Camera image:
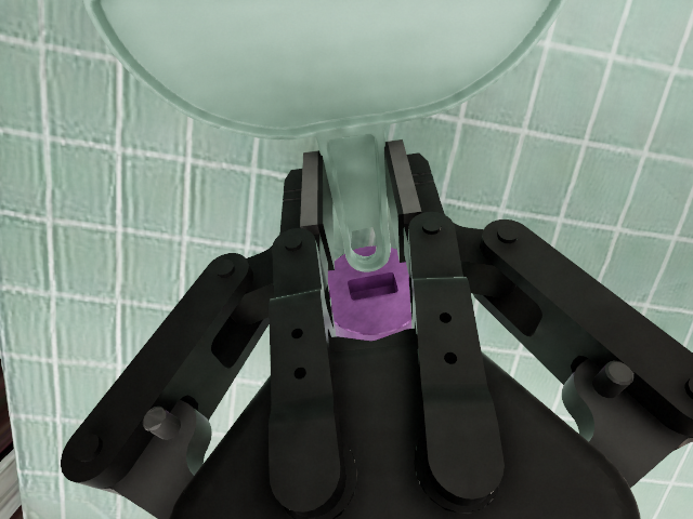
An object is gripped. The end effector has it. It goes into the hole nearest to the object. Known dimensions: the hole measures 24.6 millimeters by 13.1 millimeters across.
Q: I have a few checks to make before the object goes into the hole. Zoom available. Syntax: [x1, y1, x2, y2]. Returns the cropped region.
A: [240, 100, 480, 340]
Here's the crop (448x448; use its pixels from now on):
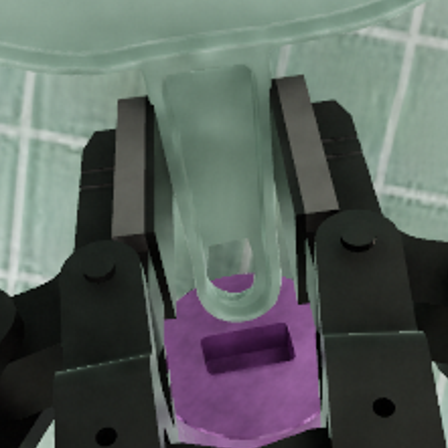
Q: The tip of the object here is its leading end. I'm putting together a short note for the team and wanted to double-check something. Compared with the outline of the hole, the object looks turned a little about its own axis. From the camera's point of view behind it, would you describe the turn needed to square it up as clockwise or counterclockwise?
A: Counterclockwise
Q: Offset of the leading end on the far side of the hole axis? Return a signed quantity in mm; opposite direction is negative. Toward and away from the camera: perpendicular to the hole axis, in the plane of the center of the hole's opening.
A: 0.0
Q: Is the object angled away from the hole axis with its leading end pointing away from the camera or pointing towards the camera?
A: away
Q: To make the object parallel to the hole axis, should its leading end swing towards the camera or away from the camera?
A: towards
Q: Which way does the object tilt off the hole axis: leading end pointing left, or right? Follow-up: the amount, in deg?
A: 0°
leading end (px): (241, 310)
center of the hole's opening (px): (247, 348)
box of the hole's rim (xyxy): [199, 321, 296, 376]
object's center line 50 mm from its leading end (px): (220, 169)
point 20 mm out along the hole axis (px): (241, 302)
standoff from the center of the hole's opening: 16.7 mm
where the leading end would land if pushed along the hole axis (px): (246, 348)
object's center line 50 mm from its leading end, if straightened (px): (221, 161)
